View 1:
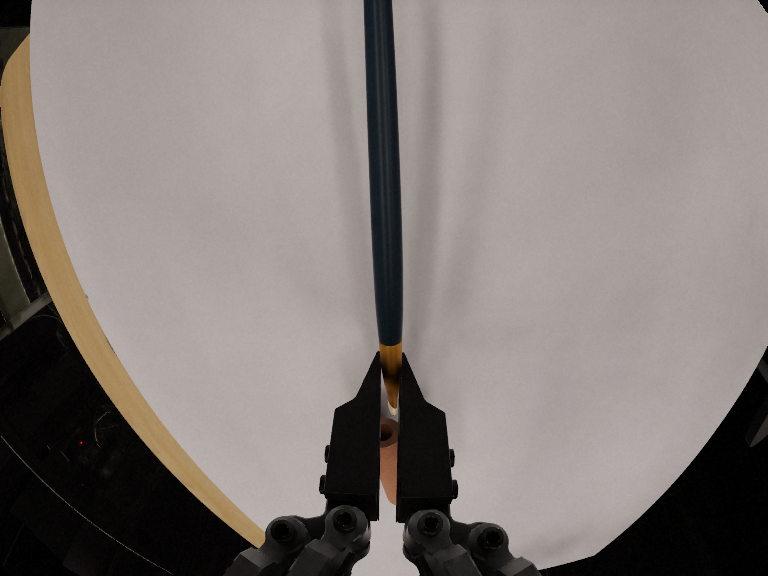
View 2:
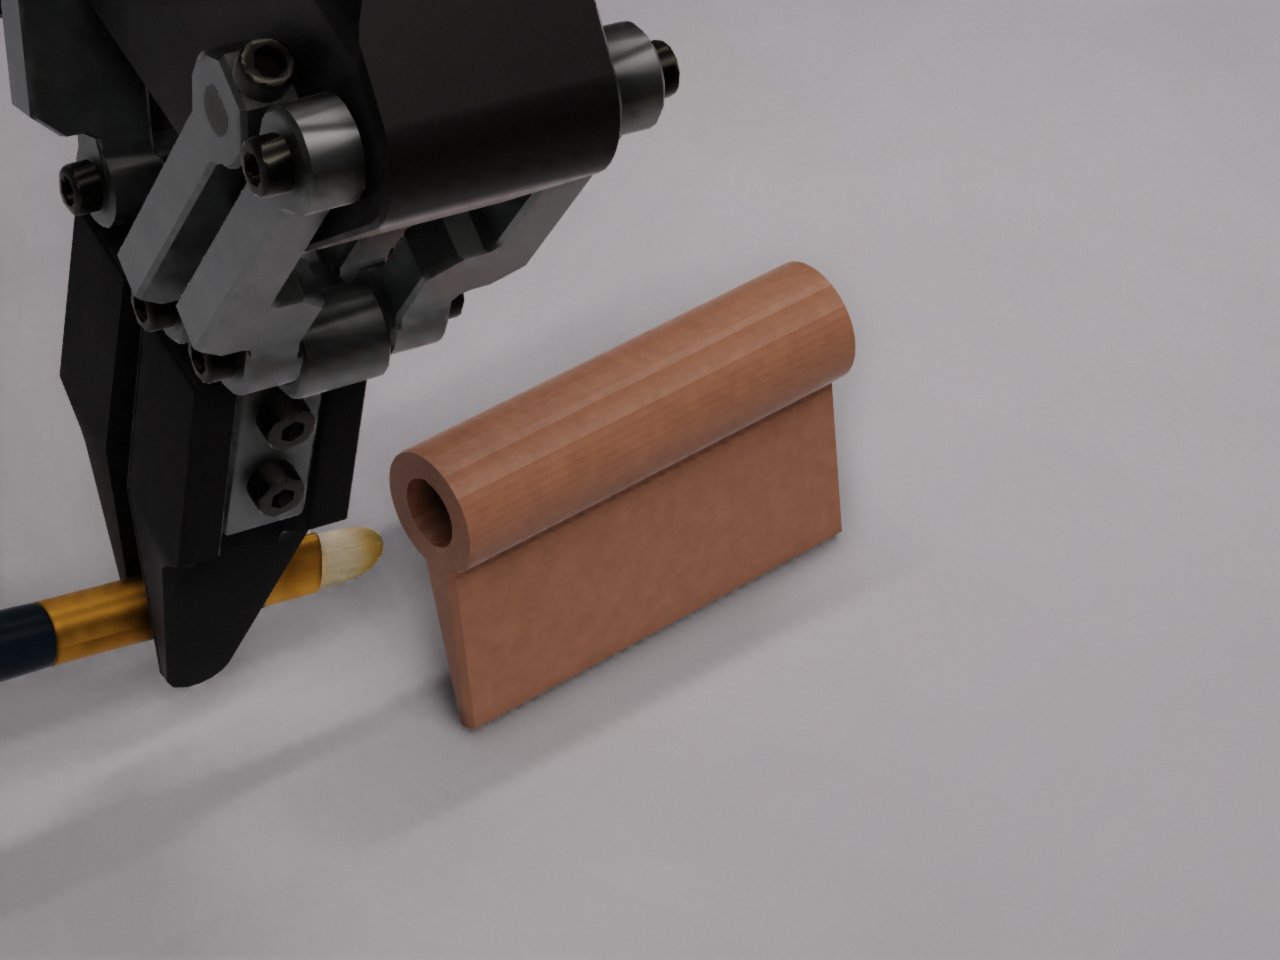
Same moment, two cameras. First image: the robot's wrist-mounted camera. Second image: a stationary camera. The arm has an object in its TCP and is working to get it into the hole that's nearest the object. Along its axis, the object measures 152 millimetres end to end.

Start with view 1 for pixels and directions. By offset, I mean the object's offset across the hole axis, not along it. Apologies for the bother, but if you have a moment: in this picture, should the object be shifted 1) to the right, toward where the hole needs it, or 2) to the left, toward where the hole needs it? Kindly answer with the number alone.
2
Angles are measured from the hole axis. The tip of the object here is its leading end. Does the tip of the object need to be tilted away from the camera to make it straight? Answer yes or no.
no
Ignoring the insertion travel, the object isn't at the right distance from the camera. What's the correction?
Bring it closer to the camera.
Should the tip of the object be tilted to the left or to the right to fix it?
The tip should be tilted to the right.
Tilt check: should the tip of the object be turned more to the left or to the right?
right
